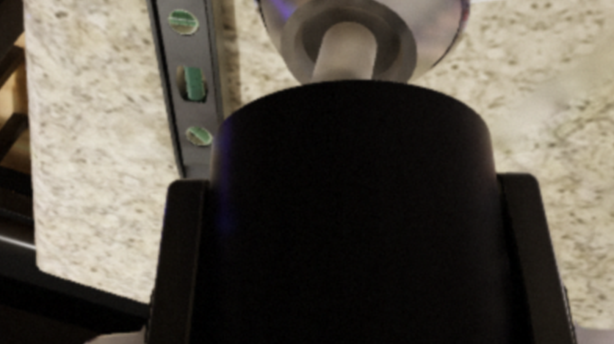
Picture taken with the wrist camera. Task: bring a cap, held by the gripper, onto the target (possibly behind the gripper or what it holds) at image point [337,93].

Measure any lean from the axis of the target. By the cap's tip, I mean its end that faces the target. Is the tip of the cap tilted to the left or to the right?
The tip is tilted to the left.
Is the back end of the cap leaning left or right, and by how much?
Right, 13°
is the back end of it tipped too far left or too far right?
right
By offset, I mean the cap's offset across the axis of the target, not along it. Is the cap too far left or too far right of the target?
right
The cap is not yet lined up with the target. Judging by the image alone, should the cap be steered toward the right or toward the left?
Toward the left
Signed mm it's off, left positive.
-5 mm
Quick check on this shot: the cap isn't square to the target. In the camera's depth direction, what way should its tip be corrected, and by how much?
Away from the camera, 16°
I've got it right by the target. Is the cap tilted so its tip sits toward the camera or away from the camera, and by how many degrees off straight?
Tip toward the camera, 16°
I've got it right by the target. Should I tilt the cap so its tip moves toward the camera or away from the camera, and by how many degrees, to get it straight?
Tip away from the camera, 16°
